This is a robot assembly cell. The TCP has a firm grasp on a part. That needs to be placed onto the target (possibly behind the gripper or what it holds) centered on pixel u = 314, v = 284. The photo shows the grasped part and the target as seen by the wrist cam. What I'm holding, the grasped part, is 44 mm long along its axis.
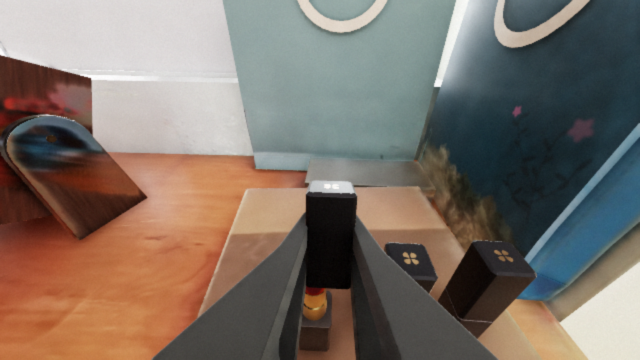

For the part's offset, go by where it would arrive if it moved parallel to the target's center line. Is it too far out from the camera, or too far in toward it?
Too far in toward the camera, 2 mm.

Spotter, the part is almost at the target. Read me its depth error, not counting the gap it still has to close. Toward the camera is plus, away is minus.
+2 mm

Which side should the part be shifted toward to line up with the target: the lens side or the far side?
the far side

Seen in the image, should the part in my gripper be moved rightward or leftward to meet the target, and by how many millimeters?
Leftward, 7 mm

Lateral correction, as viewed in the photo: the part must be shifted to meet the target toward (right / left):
Left

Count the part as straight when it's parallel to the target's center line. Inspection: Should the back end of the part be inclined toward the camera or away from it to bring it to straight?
The back end should be inclined 19° toward the camera.

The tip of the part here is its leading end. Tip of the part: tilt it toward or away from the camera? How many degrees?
Away, 19°
